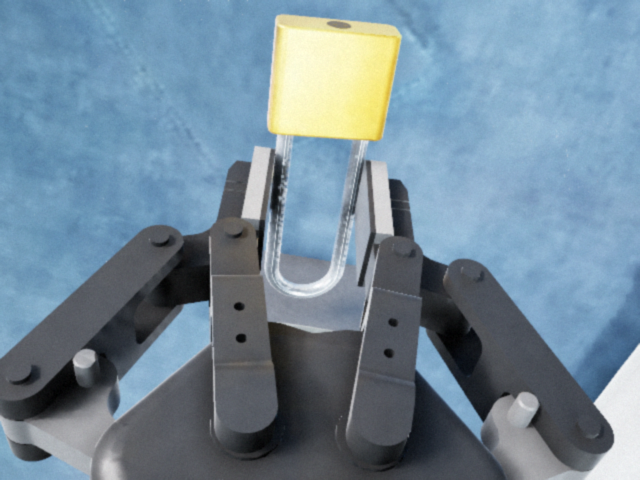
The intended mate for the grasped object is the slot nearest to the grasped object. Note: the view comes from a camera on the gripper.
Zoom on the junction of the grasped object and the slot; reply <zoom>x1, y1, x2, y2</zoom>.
<zoom>90, 0, 470, 380</zoom>
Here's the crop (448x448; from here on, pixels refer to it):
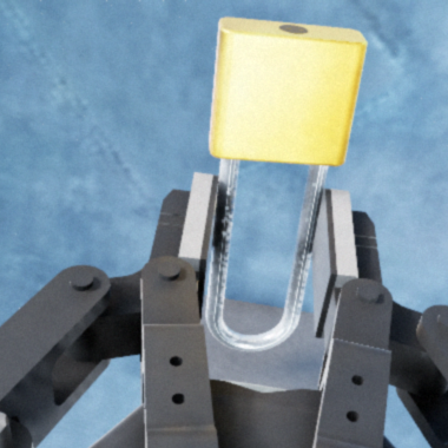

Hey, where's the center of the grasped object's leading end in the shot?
(248, 349)

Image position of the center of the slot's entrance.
(266, 396)

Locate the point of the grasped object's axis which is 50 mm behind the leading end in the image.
(267, 209)

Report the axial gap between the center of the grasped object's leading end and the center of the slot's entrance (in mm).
10 mm

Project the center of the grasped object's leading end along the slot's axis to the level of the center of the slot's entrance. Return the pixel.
(244, 374)

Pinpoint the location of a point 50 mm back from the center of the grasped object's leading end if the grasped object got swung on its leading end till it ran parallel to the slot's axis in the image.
(269, 210)

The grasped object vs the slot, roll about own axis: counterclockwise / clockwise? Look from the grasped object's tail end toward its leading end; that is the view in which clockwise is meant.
counterclockwise

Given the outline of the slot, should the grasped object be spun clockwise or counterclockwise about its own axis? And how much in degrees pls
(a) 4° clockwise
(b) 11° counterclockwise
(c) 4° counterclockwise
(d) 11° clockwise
d

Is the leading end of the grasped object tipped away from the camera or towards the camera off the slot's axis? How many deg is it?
0°

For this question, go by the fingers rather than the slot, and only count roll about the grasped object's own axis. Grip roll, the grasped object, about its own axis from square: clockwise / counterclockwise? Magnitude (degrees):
counterclockwise, 6°

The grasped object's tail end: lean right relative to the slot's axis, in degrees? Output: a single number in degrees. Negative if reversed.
-1

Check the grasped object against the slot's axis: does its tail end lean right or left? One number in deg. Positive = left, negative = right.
1

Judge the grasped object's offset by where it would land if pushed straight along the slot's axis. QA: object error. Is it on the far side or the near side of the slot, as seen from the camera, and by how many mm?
Far side, 8 mm

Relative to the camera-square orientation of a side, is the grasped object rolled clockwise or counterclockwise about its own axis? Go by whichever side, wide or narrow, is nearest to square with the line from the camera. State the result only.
counterclockwise

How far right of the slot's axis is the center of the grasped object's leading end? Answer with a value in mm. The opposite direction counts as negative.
-8

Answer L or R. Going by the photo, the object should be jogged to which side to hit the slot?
R
